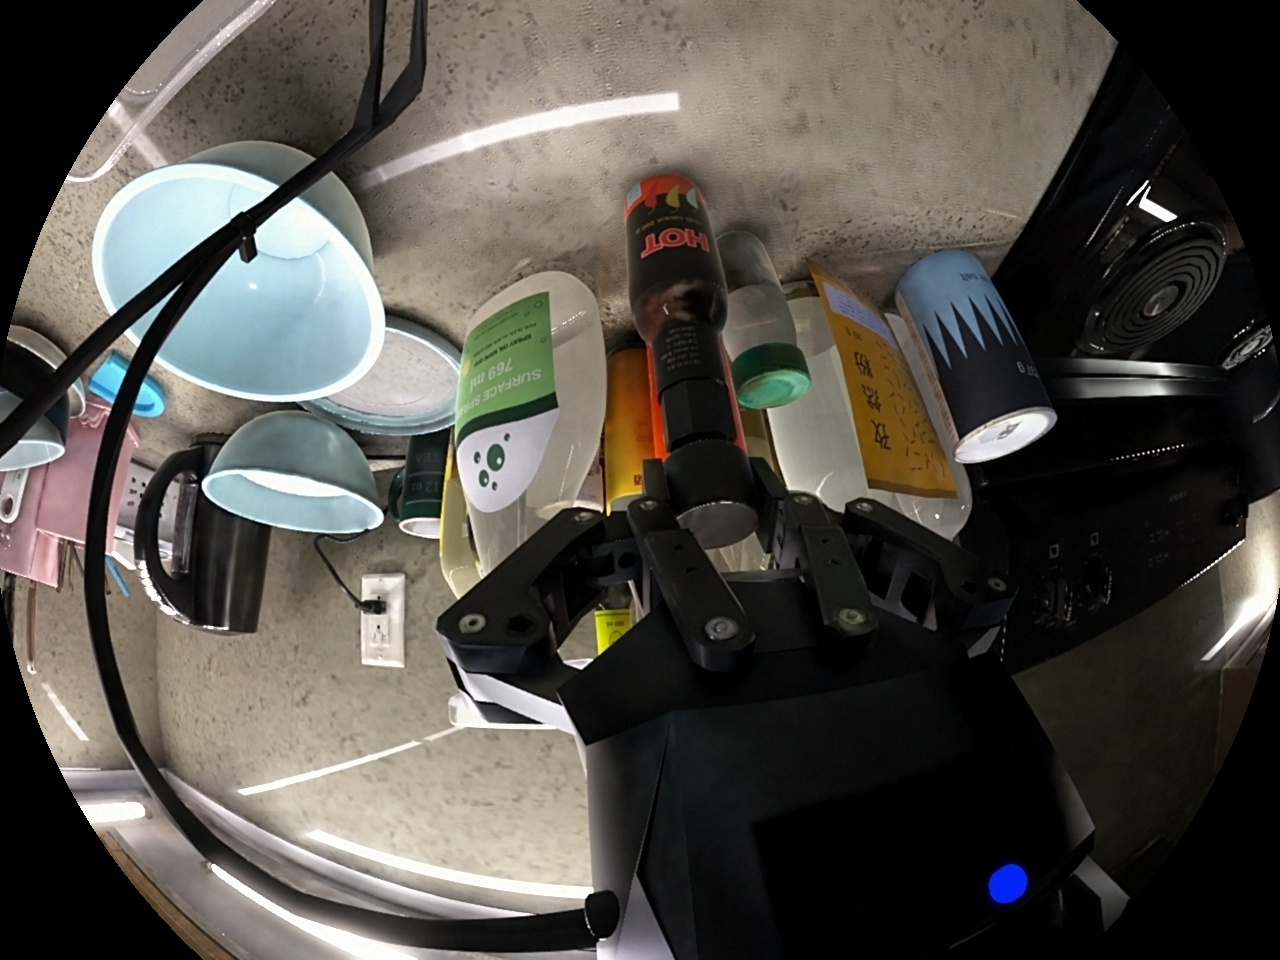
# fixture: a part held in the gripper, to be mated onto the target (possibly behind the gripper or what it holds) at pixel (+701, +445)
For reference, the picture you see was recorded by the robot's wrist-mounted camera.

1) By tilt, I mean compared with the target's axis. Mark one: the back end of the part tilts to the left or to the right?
right
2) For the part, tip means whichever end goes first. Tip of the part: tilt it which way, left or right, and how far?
2° to the right
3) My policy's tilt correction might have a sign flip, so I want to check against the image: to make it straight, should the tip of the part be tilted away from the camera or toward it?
The tip should be tilted toward the camera.
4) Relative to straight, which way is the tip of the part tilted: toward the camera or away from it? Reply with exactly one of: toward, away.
away
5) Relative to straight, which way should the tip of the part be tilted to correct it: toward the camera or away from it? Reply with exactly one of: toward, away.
toward
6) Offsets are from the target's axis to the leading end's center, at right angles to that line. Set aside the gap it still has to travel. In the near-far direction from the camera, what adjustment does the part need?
Move it farther from the camera.
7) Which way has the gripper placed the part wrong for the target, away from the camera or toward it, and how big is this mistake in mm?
Toward the camera, 3.8 mm.
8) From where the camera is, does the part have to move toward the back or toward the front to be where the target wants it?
back
